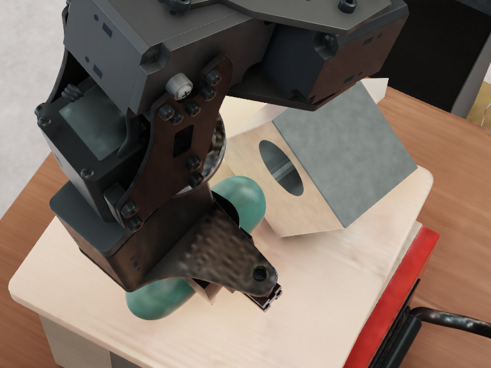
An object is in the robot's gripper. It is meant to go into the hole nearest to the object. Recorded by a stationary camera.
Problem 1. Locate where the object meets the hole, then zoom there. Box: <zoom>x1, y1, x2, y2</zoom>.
<zoom>70, 78, 360, 368</zoom>
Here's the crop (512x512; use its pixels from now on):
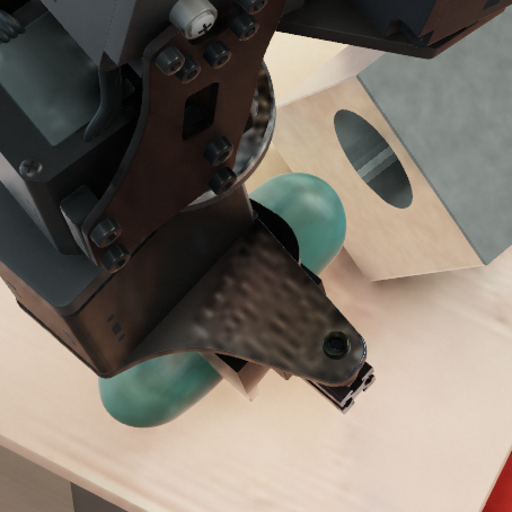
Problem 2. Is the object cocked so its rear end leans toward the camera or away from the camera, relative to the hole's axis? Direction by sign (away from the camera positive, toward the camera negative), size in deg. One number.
+10
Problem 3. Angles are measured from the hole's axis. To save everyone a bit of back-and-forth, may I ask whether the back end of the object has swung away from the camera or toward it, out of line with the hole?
Away
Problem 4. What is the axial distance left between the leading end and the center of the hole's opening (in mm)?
11.7 mm
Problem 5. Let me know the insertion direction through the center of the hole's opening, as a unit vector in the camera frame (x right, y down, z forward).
[0.74, -0.57, 0.36]
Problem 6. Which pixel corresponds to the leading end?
[330, 186]
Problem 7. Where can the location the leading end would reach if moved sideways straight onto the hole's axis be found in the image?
[337, 186]
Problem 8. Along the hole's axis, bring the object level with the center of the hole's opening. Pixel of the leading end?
[365, 159]
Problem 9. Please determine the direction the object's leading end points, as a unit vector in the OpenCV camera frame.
[0.68, -0.70, 0.20]
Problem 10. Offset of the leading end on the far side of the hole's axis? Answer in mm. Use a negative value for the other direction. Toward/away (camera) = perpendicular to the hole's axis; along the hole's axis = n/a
+3.6
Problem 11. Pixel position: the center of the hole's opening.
[372, 159]
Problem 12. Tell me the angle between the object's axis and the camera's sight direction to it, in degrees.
78°
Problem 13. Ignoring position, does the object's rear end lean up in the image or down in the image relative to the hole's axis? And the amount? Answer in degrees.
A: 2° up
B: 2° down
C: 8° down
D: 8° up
C
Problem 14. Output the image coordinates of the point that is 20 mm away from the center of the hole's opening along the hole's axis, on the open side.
[312, 206]
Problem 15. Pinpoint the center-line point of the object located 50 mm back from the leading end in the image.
[187, 334]
